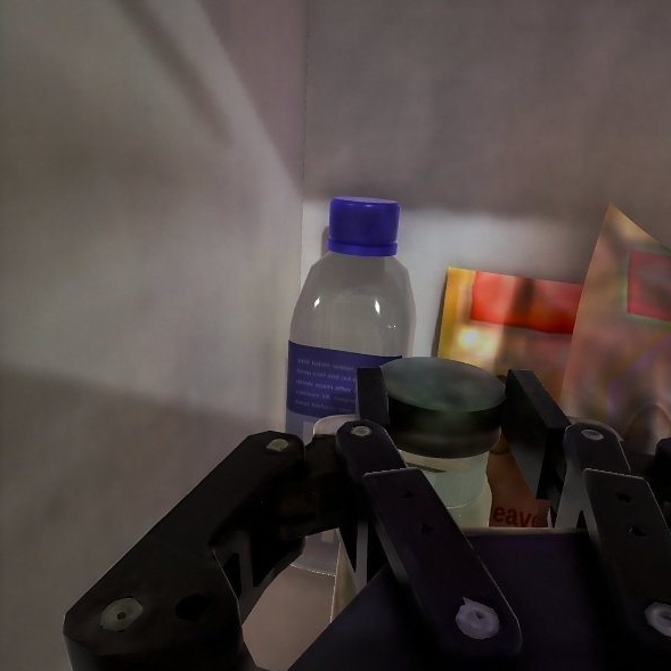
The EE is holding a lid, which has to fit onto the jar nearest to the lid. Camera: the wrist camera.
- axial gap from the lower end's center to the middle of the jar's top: 6 mm

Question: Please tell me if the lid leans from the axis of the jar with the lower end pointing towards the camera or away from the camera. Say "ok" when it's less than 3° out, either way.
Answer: ok
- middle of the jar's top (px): [430, 443]
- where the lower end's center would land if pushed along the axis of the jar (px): [430, 440]
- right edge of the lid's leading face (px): [501, 434]
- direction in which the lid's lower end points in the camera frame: [-0.08, 0.94, 0.34]
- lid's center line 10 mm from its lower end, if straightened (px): [436, 396]
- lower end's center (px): [432, 424]
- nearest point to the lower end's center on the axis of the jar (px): [432, 426]
